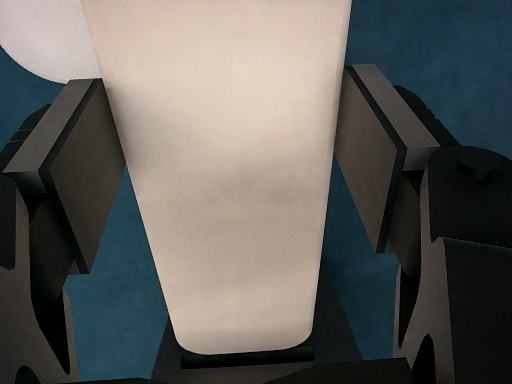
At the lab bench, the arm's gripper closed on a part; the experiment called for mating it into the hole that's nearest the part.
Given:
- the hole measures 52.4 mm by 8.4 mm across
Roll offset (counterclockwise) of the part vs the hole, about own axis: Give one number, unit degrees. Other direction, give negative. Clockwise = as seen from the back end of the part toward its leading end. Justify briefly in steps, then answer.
Across its leading end, its midline runs from (197, 349) to (293, 342)
Matched to the hole, that would run from (197, 348) to (293, 343)
So it's rolled about 2° counterclockwise
So: 2

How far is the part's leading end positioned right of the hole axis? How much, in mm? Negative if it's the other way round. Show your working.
Leading end at (245, 346), hole at (247, 358)
Gap along the axis ≈ 3.2 mm
Pushed straight in, it lands at (246, 352)
Its miss has a component of 1.2 px left
Scale that way ≈ 2.56 px/mm
Offset = 1.2 / 2.56 = 0.5 mm
So: -0.5

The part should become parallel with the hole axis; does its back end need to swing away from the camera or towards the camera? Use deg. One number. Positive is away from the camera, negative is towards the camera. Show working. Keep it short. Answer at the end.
If it were straight, the part would be seen about 51° from end-on
It's seen about 29° from end-on
Its back end leans 51 - 29 = 22° towards the camera, so its leading end points away from the camera
So: 22

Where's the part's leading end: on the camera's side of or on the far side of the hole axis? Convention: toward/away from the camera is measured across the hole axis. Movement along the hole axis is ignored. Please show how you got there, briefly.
Leading end at (245, 346), hole at (247, 358)
Gap along the axis ≈ 3.2 mm
Pushed straight in, it lands at (246, 352)
Its miss has a component of 5.5 px away from the camera
Scale that way ≈ 1.76 px/mm
Offset = 5.5 / 1.76 = 3.1 mm
So: Far side
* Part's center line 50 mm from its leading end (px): (239, 264)
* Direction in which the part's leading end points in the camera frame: [0.02, 0.75, 0.66]
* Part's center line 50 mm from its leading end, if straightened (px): (235, 229)
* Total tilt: 22 degrees
